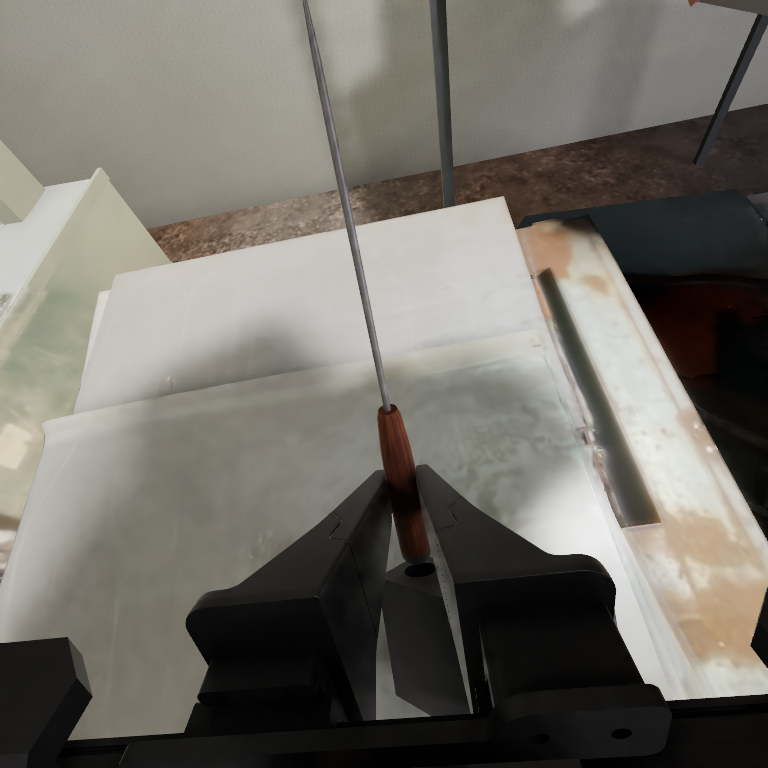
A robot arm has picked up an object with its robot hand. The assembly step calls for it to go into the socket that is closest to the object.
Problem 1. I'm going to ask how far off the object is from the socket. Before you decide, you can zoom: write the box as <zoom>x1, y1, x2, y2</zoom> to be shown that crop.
<zoom>330, 460, 500, 630</zoom>
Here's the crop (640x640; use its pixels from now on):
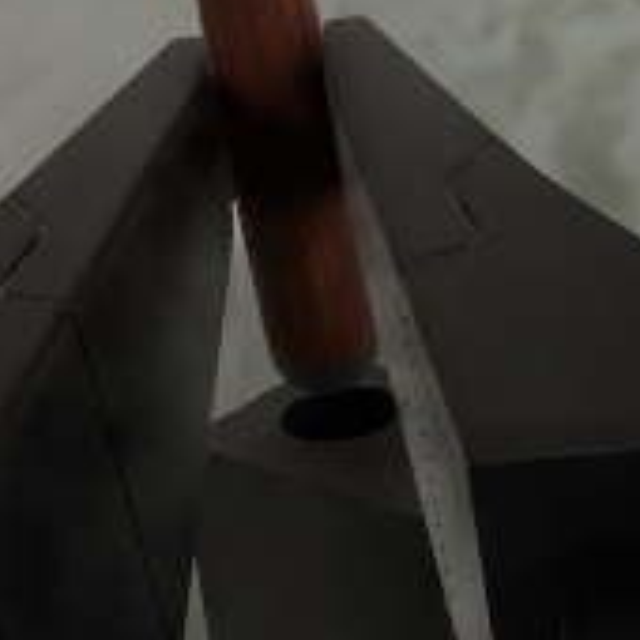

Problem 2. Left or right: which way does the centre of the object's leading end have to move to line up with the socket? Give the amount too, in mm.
right, 0.4 mm

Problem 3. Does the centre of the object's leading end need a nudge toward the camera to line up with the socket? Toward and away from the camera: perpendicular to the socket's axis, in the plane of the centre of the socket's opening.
yes

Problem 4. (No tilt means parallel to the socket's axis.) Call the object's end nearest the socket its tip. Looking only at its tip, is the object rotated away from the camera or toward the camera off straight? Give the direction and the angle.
Away from the camera, 32°

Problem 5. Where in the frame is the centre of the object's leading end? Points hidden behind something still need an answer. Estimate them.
(327, 353)

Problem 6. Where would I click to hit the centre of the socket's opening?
(340, 412)

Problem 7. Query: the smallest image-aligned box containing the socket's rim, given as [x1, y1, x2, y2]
[279, 386, 402, 441]

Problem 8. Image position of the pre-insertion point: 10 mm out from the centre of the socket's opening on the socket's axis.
(325, 317)

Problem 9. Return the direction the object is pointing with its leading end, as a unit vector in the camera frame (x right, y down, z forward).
[0.17, 0.85, 0.51]

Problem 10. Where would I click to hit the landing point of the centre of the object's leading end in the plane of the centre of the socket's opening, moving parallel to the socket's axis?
(336, 407)
